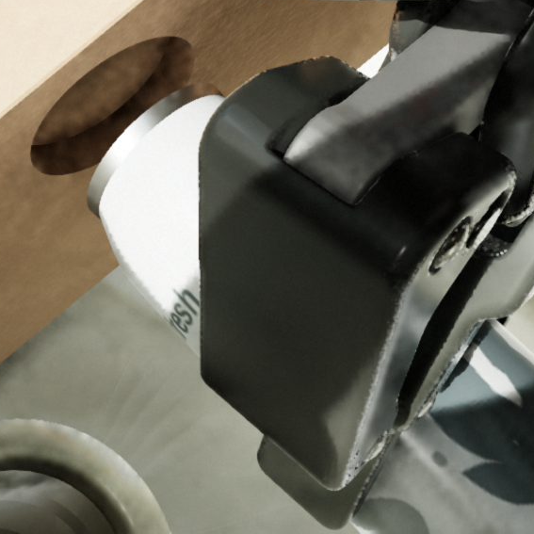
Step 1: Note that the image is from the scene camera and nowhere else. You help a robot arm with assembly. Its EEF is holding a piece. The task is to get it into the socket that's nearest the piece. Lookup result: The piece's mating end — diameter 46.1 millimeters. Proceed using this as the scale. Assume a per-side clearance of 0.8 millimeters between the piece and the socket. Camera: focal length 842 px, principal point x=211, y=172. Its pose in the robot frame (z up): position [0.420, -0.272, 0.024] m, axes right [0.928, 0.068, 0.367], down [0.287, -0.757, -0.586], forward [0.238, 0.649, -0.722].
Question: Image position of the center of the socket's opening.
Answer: x=115, y=109
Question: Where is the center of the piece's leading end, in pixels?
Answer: x=155, y=151
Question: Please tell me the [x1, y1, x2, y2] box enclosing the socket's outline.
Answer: [30, 36, 194, 175]
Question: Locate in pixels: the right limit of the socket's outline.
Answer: x=192, y=48
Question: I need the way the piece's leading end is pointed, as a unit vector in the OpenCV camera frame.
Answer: [-0.68, -0.67, 0.31]
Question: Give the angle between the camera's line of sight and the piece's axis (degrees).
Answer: 68
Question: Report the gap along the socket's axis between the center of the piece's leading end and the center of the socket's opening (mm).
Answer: 13.8
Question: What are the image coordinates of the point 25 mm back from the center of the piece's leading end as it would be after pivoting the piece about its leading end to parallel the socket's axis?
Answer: x=219, y=230
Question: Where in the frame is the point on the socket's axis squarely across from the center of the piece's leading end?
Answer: x=149, y=150
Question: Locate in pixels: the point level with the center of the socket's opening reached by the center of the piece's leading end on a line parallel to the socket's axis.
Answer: x=122, y=110
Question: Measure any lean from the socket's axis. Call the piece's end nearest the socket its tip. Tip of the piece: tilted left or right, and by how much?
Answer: Left by 6°
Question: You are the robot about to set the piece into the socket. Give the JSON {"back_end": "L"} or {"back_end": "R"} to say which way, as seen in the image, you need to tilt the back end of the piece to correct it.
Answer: {"back_end": "L"}
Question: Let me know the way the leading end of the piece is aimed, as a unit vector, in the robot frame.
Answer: [-0.75, 0.66, -0.08]
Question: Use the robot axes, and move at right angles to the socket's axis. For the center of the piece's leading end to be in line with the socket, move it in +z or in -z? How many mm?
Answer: 1.6 mm +z
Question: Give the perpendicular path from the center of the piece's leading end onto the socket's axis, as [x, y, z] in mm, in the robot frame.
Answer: [-2.0, -2.0, 1.6]
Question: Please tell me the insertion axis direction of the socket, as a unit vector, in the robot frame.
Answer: [-0.71, 0.71, 0.00]
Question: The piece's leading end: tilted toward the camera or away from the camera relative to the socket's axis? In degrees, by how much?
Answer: 2 degrees away
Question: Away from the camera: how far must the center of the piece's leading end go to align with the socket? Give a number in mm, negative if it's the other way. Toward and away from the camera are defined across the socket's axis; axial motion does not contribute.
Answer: -3.0
